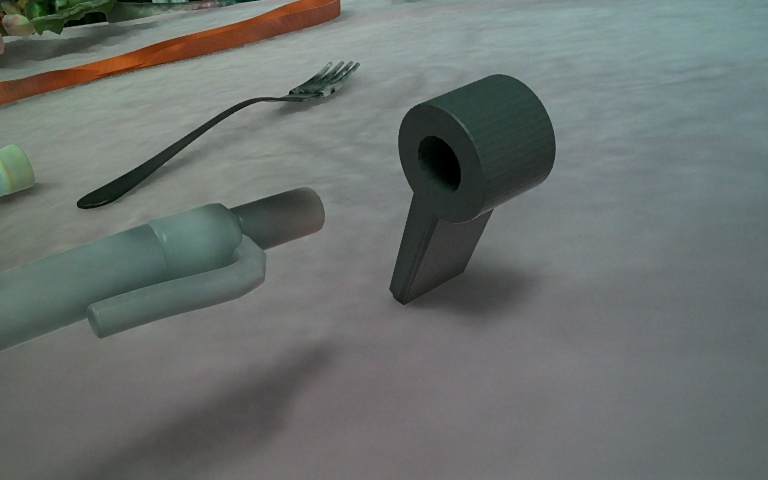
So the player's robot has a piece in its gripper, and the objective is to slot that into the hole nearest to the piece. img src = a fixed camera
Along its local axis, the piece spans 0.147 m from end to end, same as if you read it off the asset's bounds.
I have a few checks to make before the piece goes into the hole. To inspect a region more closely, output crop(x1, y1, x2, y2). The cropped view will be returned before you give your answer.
crop(140, 80, 510, 450)
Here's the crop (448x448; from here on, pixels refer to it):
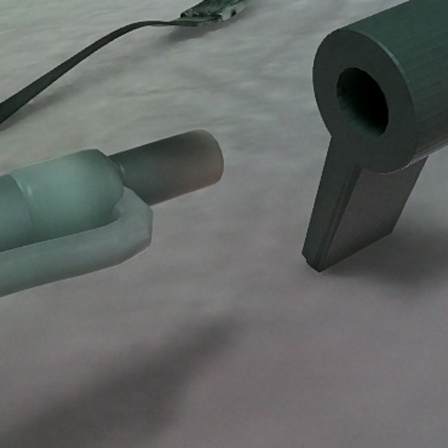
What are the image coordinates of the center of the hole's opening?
[362, 103]
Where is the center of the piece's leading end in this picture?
[211, 154]
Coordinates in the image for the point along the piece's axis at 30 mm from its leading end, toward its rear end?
[64, 206]
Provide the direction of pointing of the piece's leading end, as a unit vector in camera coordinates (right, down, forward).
[0.77, -0.31, 0.56]
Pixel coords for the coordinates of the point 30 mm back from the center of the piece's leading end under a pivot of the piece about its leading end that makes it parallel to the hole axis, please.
[67, 219]
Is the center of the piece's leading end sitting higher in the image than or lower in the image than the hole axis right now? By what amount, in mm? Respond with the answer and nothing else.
higher, 2.8 mm
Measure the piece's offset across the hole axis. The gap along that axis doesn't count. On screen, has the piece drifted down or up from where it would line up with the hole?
Up
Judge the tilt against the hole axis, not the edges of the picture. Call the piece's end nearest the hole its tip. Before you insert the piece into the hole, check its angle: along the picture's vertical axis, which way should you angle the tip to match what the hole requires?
Up
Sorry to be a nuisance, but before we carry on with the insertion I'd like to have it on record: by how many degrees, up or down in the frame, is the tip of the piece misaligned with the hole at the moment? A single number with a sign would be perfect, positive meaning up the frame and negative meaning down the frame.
-4°
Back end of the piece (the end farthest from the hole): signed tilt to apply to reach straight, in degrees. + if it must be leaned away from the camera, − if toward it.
2°
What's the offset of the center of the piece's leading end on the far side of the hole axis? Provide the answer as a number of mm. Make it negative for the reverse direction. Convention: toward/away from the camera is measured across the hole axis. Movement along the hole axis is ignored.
4.5
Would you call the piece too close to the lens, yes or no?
No
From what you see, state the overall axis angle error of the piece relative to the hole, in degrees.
5 deg
